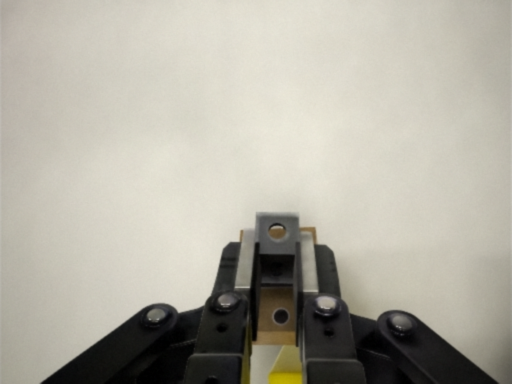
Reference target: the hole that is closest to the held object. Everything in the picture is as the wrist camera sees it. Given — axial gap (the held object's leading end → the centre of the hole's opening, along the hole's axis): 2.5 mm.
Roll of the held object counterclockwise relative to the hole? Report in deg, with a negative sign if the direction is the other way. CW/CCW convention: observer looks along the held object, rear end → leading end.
1
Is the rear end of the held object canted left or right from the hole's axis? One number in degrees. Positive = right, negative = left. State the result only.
8
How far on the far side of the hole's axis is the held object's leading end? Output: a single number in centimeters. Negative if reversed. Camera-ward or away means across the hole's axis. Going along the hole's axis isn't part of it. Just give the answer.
-0.01
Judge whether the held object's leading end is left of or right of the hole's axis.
left
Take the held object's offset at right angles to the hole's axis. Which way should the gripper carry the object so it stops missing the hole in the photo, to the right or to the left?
It should carry it to the right.
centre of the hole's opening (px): (281, 280)
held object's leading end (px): (276, 279)
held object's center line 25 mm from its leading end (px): (277, 252)
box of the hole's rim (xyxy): [259, 273, 304, 287]
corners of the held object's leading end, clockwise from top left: (257, 275), (296, 276), (296, 283), (257, 282)
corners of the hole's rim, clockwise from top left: (260, 274), (304, 273), (304, 286), (259, 287)
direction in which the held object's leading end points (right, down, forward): [0.04, 0.55, 0.83]
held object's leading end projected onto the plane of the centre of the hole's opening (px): (277, 282)
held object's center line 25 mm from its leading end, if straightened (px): (266, 252)
